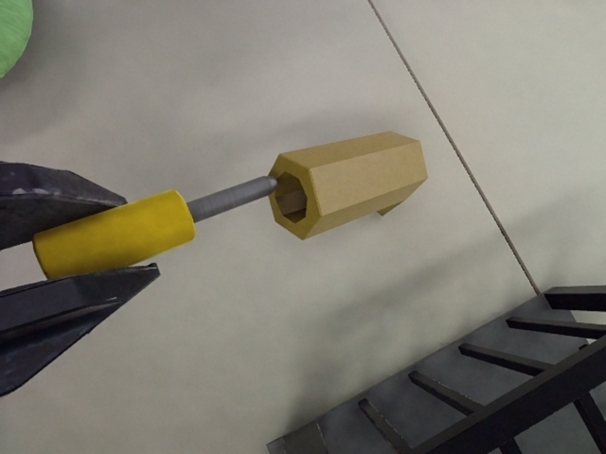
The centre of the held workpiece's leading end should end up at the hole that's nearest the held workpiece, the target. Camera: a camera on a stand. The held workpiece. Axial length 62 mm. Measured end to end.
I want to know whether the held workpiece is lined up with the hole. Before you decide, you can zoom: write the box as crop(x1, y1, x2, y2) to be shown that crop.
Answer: crop(50, 20, 370, 340)
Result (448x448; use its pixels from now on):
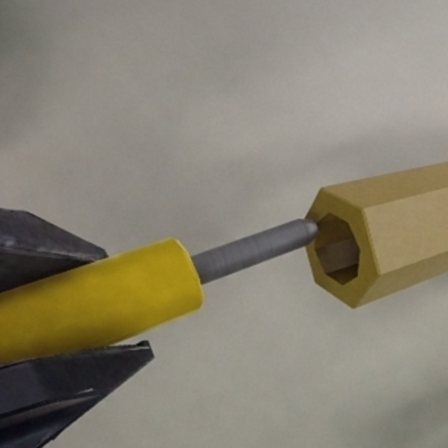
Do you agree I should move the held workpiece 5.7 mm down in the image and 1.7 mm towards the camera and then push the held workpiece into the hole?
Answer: No. Tilt the held workpiece's back end 5 degrees up in the image and 10 degrees towards the camera, pivoting on its leading end. Then make that move, and guide it straight in.
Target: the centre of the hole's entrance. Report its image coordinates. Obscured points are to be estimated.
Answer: [336, 249]
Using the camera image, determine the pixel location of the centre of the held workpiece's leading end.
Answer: [314, 227]
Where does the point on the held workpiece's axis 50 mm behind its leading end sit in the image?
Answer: [69, 316]
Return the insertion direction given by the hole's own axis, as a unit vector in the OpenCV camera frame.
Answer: [0.75, -0.28, 0.60]
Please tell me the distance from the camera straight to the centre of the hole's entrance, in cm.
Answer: 11.6 cm
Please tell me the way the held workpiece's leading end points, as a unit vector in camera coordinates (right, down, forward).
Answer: [0.83, -0.36, 0.43]
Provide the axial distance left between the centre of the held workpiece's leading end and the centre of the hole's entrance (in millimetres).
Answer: 2.7 mm
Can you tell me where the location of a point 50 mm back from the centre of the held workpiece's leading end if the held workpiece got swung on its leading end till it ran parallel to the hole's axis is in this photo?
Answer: [64, 292]
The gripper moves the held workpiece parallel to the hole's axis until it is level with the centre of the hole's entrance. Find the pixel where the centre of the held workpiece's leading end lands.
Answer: [324, 225]
